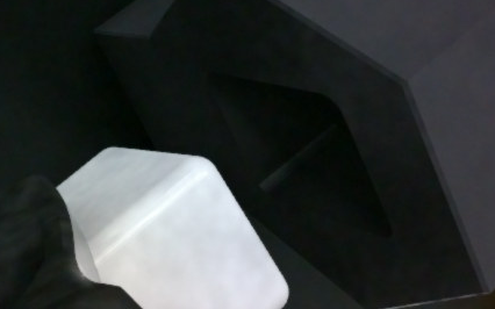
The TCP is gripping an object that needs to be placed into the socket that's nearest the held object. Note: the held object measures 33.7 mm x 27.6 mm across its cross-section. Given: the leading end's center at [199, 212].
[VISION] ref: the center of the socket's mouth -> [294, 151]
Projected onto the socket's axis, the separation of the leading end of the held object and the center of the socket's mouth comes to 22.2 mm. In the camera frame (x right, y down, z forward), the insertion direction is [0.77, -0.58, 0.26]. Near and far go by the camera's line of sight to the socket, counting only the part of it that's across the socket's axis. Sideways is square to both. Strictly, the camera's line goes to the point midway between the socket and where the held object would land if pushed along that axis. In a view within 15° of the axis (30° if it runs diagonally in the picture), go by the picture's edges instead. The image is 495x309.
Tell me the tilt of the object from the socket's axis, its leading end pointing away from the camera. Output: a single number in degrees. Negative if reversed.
1
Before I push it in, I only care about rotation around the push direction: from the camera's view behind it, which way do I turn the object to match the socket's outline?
Clockwise
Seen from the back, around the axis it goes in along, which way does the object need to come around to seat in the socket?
Clockwise
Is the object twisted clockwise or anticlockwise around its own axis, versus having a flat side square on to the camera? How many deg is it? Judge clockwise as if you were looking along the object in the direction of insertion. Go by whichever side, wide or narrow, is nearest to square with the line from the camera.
24° clockwise
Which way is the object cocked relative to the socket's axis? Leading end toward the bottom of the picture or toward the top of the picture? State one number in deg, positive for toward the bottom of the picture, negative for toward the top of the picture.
-1
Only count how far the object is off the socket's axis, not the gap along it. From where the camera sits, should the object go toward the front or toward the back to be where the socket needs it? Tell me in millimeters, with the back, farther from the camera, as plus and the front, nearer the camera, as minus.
+5.6 mm
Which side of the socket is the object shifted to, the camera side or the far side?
The camera side, 5.6 mm.
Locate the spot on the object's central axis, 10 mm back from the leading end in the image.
[154, 251]
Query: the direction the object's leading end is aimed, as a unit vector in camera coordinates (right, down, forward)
[0.76, -0.59, 0.28]
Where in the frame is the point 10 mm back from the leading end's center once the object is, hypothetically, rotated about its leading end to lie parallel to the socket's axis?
[153, 250]
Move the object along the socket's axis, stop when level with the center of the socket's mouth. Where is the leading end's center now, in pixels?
[297, 132]
